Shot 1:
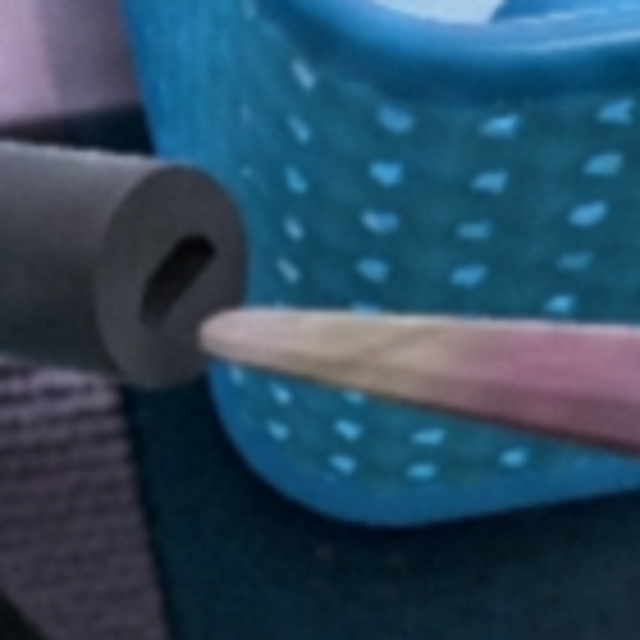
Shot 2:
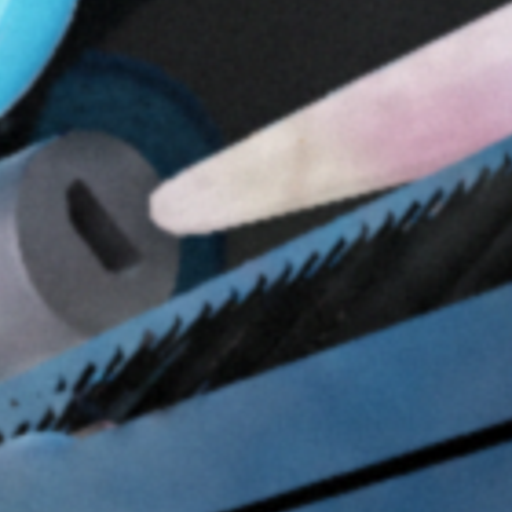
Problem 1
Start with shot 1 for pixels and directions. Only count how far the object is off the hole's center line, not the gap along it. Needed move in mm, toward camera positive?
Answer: 0.8 mm

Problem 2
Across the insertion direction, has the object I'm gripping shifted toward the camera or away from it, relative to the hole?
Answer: It has shifted away from the camera.

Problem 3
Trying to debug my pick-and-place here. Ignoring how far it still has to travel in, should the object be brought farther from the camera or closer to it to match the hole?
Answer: Closer

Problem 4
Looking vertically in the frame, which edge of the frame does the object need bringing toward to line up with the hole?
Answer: The top edge
